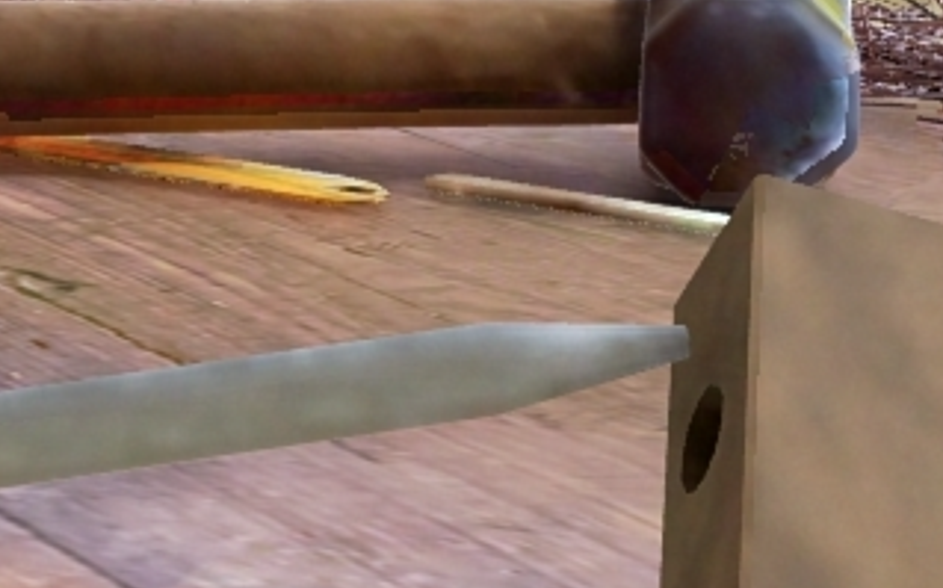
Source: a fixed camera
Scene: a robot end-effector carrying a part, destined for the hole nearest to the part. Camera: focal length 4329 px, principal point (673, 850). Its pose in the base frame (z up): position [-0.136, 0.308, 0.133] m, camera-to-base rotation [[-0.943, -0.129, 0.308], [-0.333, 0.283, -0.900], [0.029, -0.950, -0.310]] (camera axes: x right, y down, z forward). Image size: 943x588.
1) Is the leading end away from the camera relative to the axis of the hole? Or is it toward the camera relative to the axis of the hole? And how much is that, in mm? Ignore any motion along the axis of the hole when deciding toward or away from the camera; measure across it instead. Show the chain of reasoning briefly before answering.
Leading end at (686, 341), hole at (701, 438)
Gap along the axis ≈ 2.5 mm
Pushed straight in, it lands at (725, 352)
Its miss has a component of 1.0 px toward the camera
Scale that way ≈ 4.61 px/mm
Offset = 1.0 / 4.61 = 0.2 mm
Answer: Toward, 0.2 mm
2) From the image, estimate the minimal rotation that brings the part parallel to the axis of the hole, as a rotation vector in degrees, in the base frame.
[12, -18, -2]
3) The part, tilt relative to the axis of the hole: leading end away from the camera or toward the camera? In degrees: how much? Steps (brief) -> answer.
If it were straight, the part would be seen about 75° from end-on
It's seen about 76° from end-on
Its tail end leans 76 - 75 = 1° away from the camera, so its leading end points toward the camera
Answer: Toward, 1 degree
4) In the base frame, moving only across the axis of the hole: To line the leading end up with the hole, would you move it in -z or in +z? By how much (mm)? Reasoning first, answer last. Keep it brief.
Move down in the image ≈ 5.3 mm, along [0.15, 0.26, -0.95]
Move away from the camera ≈ 0.2 mm, along [0.56, -0.82, -0.14]
z: 5.3 × -0.95 + 0.2 × -0.14 = -5.1 mm
Answer: -z, 5.1 mm
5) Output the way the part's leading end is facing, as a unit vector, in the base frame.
[-0.82, -0.56, 0.11]
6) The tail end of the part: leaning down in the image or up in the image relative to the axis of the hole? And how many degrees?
Down, 22 degrees
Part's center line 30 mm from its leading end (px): (185, 410)
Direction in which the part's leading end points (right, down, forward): [0.96, -0.16, 0.22]
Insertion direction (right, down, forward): [0.93, 0.22, 0.29]
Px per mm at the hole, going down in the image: 16.9
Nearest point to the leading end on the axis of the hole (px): (662, 427)
